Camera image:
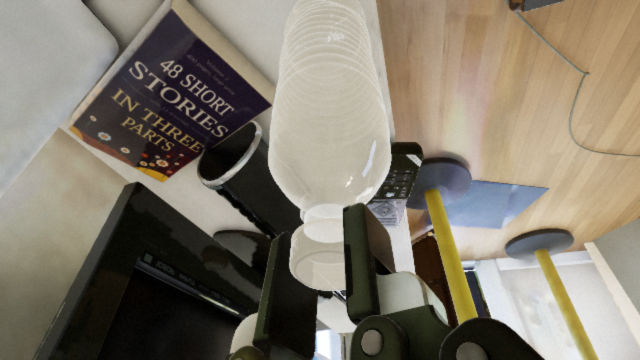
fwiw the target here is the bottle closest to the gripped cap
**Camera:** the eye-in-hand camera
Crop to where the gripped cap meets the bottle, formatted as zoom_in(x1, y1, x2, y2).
zoom_in(230, 130, 400, 300)
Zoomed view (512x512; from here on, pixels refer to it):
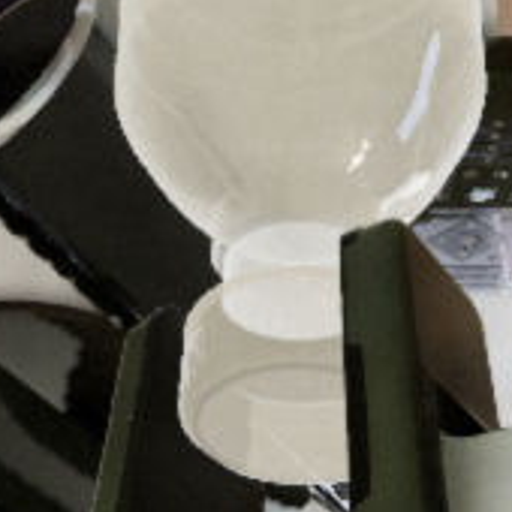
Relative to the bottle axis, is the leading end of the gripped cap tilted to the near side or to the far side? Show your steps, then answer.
If it were straight, the gripped cap would be seen about 63° from end-on
It's seen about 53° from end-on
Its tail end leans 63 - 53 = 10° to the near side, so its leading end points to the far side
=> Far side
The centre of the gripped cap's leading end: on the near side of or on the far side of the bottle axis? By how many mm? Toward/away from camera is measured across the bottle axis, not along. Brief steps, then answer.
Leading end at [301, 341], bottle at [299, 304]
Gap along the axis ≈ 13.1 mm
Pushed straight on, it lands at [300, 248]
Its miss has a component of 55.2 px to the near side
Scale that way ≈ 3.9 px/mm
Offset = 55.2 / 3.9 = 14.2 mm
=> 14.2 mm to the near side
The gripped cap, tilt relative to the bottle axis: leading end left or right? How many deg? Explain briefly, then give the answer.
Leading end at [301, 341]
10 mm back along its center line: [300, 416]
If it were straight, that would be at [302, 423]
The difference has a component of 2.1 px left
At about 9.03 px/mm, that's 2.1 / 9.03 = 0.2 mm
Its tail end leans asin(0.2 / 10) = 1° that way, so its leading end points right
=> 1 degree right
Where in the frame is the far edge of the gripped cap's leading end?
[302, 407]
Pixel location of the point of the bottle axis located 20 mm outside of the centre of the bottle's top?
[301, 444]
